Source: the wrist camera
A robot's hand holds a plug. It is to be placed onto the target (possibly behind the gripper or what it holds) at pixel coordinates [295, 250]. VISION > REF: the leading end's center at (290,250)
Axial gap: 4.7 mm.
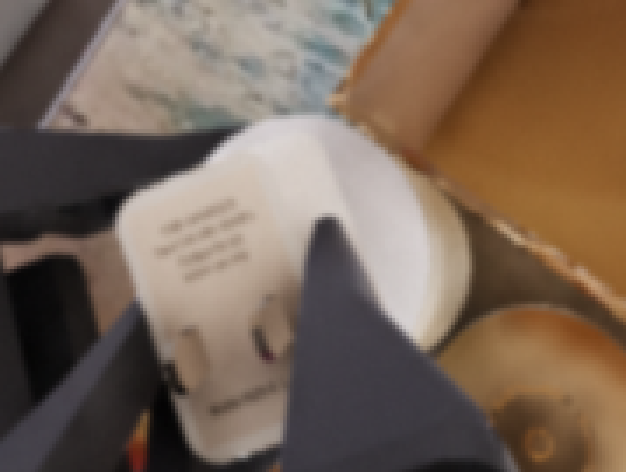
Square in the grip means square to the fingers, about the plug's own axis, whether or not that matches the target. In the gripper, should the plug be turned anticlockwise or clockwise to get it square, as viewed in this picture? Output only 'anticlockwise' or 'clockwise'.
clockwise
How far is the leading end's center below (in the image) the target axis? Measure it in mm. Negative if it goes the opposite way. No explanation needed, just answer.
0.2
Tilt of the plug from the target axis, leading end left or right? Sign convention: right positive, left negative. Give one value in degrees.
-2
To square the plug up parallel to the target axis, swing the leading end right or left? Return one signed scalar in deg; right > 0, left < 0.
2
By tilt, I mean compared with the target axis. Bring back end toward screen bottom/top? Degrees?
Toward screen top, 10°
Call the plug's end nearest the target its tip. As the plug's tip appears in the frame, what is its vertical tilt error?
Tip tilted up
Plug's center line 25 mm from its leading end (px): (263,275)
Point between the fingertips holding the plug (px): (257,277)
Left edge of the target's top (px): (168,251)
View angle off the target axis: 13°
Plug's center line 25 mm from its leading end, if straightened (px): (256,245)
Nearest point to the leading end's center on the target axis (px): (289,249)
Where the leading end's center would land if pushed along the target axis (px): (296,251)
